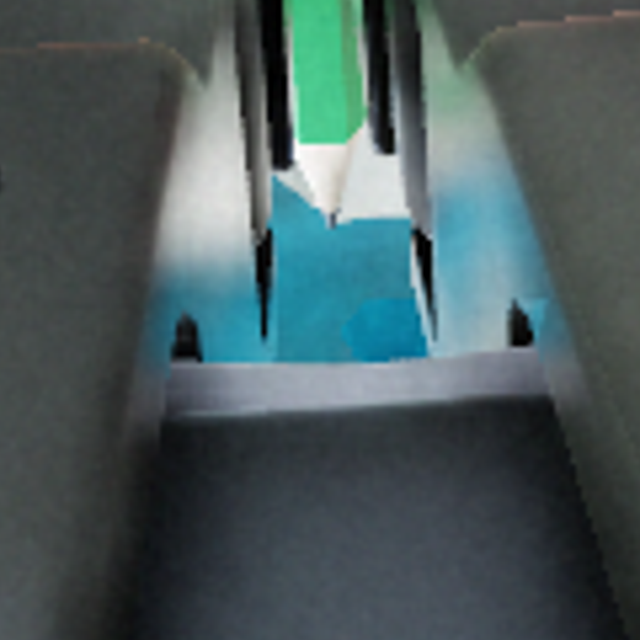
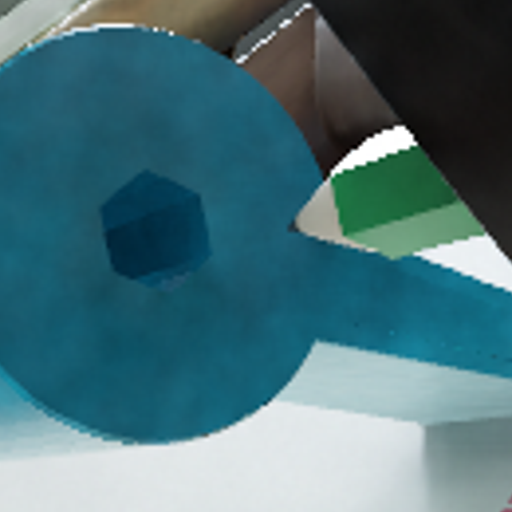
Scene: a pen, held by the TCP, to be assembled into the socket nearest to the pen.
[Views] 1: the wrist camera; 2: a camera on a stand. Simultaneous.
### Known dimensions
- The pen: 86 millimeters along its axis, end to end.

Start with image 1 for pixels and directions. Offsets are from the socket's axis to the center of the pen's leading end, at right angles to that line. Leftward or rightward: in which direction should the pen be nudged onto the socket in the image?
Rightward

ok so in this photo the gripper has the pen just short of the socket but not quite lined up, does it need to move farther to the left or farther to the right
farther to the right

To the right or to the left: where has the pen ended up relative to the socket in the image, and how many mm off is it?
To the left, 4.5 mm

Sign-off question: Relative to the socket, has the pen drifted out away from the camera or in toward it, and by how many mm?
Out away from the camera, 4.9 mm
